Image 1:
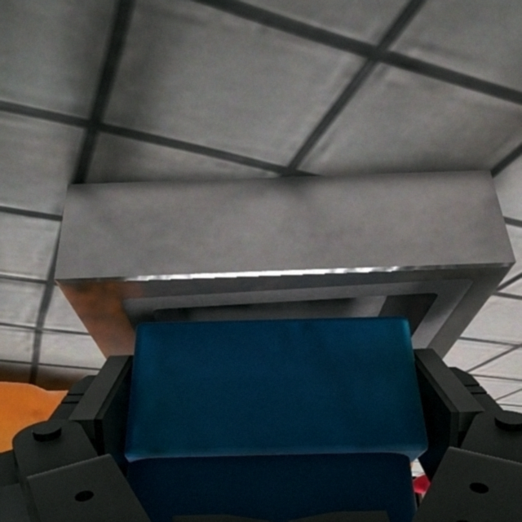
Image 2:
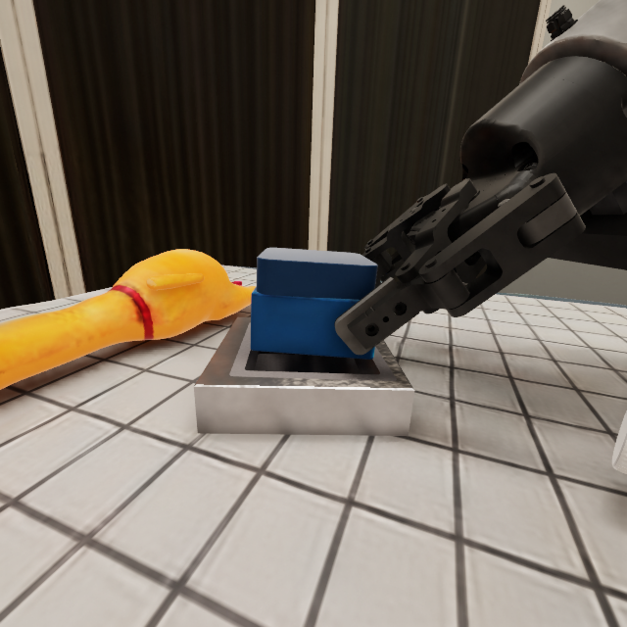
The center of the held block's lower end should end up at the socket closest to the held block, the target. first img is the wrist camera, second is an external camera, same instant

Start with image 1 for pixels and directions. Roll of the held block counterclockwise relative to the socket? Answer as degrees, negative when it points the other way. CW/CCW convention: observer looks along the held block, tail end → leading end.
-2

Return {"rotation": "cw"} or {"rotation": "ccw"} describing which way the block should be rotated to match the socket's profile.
{"rotation": "ccw"}

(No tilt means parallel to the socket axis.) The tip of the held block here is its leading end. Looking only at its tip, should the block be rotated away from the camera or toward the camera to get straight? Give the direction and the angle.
Toward the camera, 2°

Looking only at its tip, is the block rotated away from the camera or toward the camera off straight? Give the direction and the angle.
Away from the camera, 2°

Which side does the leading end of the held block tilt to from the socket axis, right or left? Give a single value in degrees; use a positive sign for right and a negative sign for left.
1

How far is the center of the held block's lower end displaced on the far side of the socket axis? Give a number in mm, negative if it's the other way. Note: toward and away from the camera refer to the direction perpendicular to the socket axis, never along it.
-1

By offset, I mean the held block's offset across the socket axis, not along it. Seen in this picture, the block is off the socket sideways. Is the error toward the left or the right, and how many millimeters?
Toward the left, 7 mm

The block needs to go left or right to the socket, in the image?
Right
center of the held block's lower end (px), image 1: [266, 367]
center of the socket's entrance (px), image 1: [289, 351]
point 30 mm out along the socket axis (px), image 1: [296, 457]
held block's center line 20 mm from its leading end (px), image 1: [268, 437]
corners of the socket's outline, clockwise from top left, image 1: [149, 304], [438, 293], [385, 384], [183, 393]
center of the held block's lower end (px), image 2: [310, 334]
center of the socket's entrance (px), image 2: [309, 346]
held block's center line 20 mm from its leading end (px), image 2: [312, 303]
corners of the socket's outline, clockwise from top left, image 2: [258, 325], [358, 327], [380, 374], [239, 371]
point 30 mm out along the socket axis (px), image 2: [311, 298]
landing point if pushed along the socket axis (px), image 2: [310, 341]
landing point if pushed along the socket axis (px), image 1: [266, 351]
